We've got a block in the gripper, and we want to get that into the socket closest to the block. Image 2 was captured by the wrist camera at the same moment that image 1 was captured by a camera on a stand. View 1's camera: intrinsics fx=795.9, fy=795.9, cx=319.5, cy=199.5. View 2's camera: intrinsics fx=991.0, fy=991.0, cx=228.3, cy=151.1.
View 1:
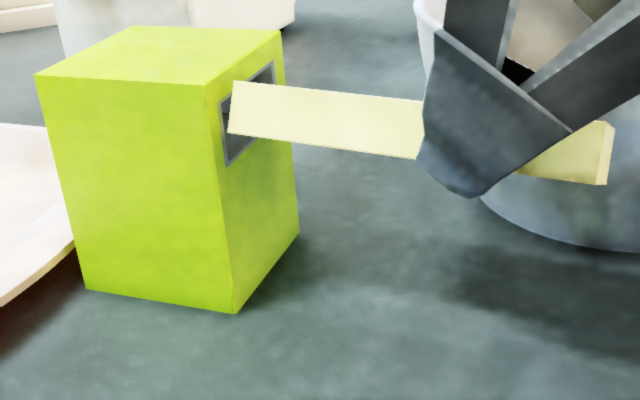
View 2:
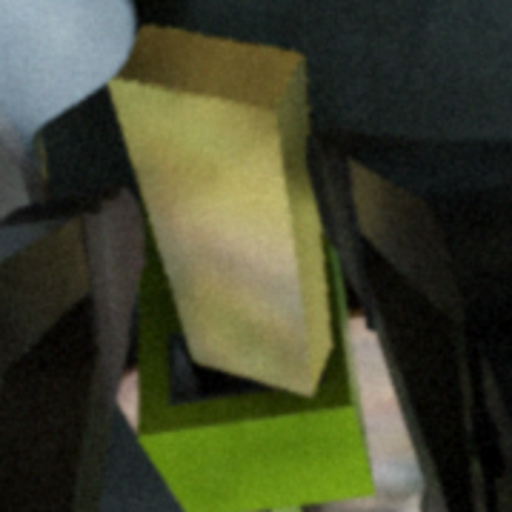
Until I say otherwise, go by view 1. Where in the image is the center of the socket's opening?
[250, 111]

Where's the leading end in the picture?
[255, 110]

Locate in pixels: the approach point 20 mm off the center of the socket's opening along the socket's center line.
[330, 117]

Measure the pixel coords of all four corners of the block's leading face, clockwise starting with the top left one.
[231, 79], [282, 91], [276, 137], [224, 132]

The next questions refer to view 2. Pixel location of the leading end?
[262, 355]

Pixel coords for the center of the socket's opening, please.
[243, 358]

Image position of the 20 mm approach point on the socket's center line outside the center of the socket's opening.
[222, 304]

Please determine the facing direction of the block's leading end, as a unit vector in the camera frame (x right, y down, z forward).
[0.13, 0.66, 0.74]

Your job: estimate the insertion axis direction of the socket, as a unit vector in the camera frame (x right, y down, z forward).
[0.20, 0.63, 0.75]

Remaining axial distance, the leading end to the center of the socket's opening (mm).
3 mm

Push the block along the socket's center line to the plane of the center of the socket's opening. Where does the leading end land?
[265, 363]

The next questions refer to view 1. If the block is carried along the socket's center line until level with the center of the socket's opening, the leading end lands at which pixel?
[242, 109]

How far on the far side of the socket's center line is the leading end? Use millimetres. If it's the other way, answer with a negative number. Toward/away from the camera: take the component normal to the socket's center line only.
-5

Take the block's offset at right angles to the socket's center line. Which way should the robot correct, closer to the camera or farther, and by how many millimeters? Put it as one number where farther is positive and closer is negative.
+5 mm

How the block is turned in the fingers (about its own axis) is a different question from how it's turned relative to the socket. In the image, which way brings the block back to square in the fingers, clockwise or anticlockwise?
anticlockwise

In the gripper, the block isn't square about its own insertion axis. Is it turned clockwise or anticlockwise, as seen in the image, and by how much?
clockwise, 28°

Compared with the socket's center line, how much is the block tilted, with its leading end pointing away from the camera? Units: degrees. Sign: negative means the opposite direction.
4

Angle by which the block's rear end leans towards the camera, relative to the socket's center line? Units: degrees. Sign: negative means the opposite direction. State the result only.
4

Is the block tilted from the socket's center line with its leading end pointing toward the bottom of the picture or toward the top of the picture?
Up

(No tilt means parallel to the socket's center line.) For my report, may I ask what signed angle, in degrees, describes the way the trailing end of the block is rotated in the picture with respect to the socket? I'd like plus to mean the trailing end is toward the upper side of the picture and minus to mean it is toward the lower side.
-3°

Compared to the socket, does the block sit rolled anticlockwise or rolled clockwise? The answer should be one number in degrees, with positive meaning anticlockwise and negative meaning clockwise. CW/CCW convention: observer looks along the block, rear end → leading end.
-25

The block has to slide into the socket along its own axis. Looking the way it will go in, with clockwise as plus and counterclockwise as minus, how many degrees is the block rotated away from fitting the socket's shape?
+25°

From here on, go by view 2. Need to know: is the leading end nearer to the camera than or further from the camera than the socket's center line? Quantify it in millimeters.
Nearer, 3 mm

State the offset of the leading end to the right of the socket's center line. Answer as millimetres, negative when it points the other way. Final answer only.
3

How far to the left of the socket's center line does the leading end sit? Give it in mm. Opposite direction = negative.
-3
